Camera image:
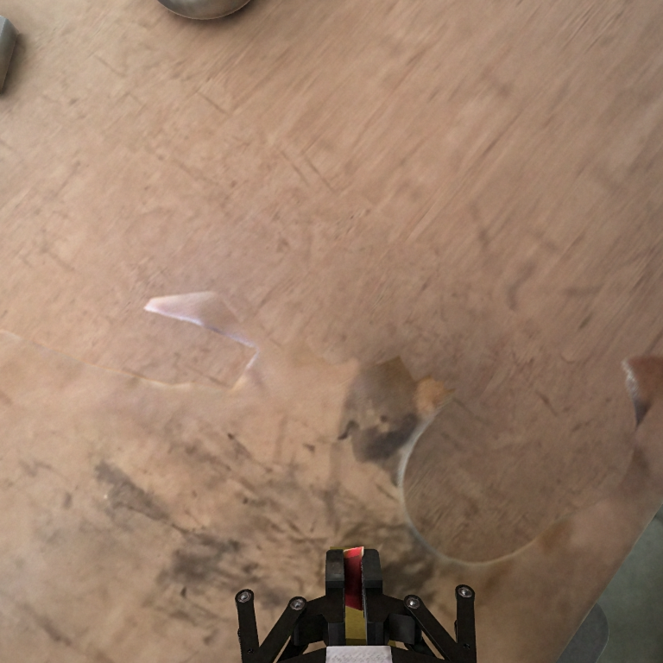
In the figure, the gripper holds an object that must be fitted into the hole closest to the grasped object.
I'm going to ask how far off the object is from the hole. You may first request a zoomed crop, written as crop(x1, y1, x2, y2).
crop(260, 473, 450, 663)
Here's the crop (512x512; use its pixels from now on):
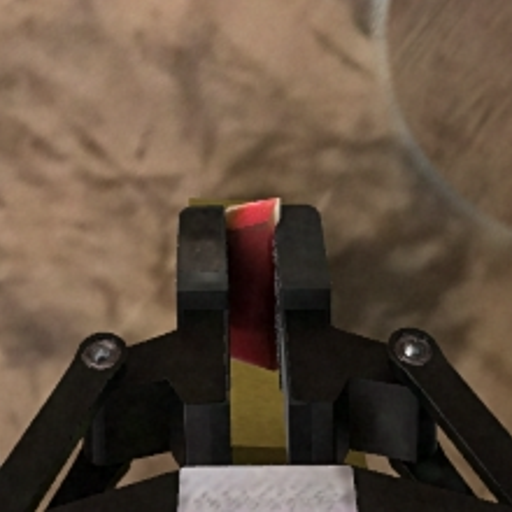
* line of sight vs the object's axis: 53.9°
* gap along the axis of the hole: 16 mm

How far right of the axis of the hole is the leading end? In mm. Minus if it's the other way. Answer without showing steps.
-3

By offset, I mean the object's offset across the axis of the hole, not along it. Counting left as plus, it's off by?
3 mm
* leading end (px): (254, 361)
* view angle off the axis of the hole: 58.2°

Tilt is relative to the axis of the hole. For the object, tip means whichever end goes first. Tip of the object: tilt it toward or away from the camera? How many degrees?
Toward, 8.0°

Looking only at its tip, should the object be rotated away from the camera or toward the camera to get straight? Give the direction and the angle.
Toward the camera, 8.0°

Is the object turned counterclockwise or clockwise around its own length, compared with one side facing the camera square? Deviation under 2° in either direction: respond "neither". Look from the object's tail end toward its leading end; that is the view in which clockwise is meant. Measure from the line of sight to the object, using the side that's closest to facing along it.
clockwise
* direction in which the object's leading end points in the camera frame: [0.03, 1.00, 0.01]

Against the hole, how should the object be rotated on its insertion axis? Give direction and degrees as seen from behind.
Anticlockwise 26.1°

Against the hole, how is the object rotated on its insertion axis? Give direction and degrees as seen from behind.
Clockwise 26.1°

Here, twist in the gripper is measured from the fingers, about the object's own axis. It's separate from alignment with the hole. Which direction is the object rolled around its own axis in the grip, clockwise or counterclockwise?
clockwise
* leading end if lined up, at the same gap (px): (272, 361)
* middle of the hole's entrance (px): (268, 466)

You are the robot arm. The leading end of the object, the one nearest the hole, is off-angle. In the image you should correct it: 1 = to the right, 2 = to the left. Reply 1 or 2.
2

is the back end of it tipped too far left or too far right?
left
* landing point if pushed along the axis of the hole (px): (250, 466)
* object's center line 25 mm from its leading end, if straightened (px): (261, 200)
